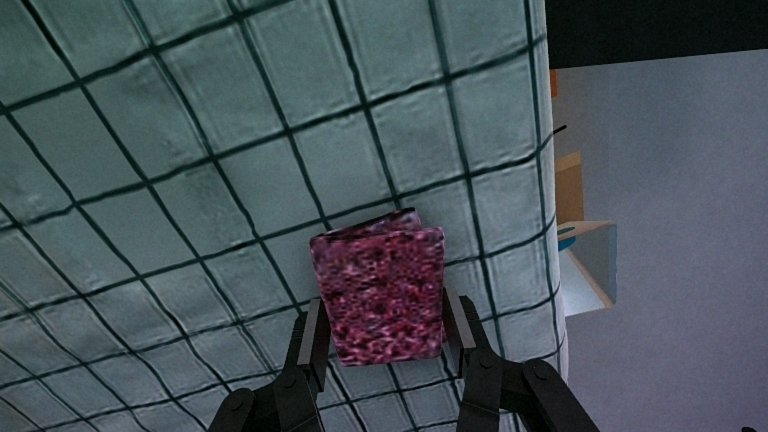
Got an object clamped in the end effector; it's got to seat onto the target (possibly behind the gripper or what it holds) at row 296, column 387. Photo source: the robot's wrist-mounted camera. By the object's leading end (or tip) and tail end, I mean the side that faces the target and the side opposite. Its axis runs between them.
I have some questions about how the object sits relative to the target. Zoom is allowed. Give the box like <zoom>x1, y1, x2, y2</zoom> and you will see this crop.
<zoom>210, 82, 560, 432</zoom>
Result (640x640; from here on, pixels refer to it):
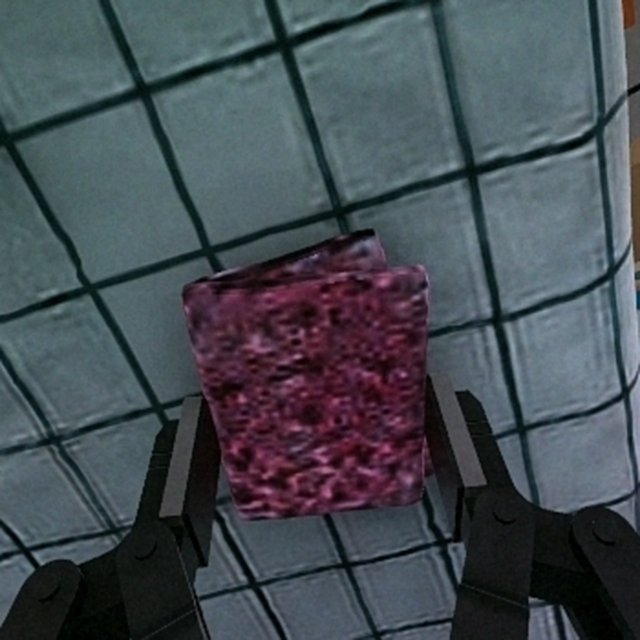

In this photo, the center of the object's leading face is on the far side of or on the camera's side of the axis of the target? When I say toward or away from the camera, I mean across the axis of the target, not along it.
Camera's side

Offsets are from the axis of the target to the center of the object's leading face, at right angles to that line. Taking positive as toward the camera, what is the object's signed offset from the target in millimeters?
+6.2 mm

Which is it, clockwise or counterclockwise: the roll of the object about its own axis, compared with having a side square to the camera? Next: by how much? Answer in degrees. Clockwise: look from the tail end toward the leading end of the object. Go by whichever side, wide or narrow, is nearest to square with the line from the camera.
2.2° counterclockwise

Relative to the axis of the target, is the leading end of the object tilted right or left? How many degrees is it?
1.3° left

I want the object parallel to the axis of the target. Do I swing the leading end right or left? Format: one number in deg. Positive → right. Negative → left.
1.3

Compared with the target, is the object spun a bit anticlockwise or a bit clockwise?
clockwise

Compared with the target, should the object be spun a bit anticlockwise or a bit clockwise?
anticlockwise

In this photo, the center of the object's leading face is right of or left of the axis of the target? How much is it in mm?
1.5 mm left

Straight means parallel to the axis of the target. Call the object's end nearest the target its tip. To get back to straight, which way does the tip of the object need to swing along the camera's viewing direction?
Away from the camera

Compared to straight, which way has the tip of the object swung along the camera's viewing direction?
Toward the camera
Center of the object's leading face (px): (319, 403)
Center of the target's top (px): (323, 392)
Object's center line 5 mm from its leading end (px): (320, 417)
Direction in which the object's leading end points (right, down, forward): [-0.05, -0.52, 0.85]
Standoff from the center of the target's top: 12.3 mm
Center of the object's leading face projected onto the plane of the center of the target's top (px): (318, 377)
